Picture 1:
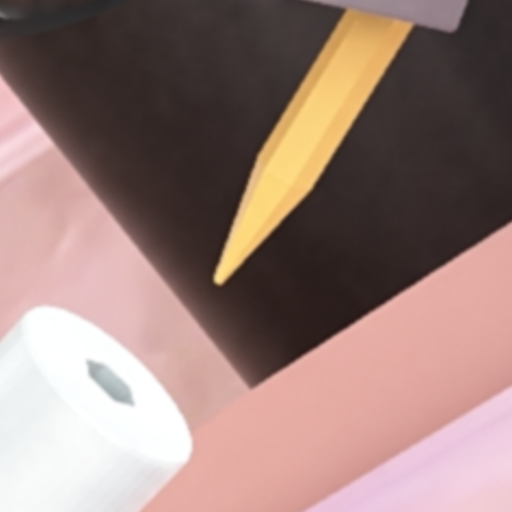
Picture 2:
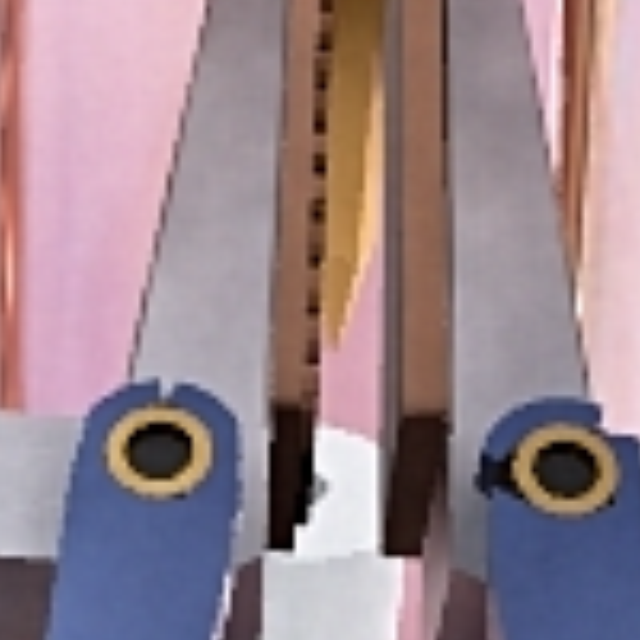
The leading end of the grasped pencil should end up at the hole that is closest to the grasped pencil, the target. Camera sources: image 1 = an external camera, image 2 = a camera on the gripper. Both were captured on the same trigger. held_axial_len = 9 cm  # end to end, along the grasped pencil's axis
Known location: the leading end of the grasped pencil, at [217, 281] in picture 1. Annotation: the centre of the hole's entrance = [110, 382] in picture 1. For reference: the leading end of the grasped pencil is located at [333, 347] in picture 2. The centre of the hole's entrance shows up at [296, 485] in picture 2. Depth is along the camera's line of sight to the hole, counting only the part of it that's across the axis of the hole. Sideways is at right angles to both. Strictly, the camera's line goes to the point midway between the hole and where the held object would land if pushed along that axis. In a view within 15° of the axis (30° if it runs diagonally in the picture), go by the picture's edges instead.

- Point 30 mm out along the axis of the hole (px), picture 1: [294, 184]
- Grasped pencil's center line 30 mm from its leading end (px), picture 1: [365, 41]
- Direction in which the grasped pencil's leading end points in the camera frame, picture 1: [-0.46, 0.82, 0.35]
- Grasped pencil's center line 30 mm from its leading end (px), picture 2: [350, 102]
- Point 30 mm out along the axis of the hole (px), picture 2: [312, 232]
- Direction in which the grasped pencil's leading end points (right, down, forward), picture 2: [-0.05, 0.80, 0.60]
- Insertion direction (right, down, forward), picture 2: [-0.06, 0.90, 0.43]
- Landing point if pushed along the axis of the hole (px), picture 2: [323, 488]
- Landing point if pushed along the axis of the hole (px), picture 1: [111, 395]
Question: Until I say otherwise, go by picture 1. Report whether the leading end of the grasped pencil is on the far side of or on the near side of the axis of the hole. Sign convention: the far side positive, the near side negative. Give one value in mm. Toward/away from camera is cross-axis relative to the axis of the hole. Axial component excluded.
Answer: -3
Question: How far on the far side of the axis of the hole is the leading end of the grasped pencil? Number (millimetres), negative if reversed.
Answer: -3
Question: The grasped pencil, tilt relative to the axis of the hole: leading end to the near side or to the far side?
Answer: Far side
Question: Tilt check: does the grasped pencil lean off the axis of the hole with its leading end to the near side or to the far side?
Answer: Far side
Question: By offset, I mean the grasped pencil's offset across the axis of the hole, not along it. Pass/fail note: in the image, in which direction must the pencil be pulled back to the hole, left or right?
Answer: Left
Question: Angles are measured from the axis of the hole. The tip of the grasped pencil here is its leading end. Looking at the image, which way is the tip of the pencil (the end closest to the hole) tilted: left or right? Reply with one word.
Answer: right
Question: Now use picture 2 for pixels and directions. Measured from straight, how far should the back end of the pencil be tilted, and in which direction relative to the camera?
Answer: 12°, away from the camera
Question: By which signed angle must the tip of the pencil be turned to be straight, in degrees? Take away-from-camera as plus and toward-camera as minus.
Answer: -12°
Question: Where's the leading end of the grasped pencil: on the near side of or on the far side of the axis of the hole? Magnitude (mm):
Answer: 0 mm
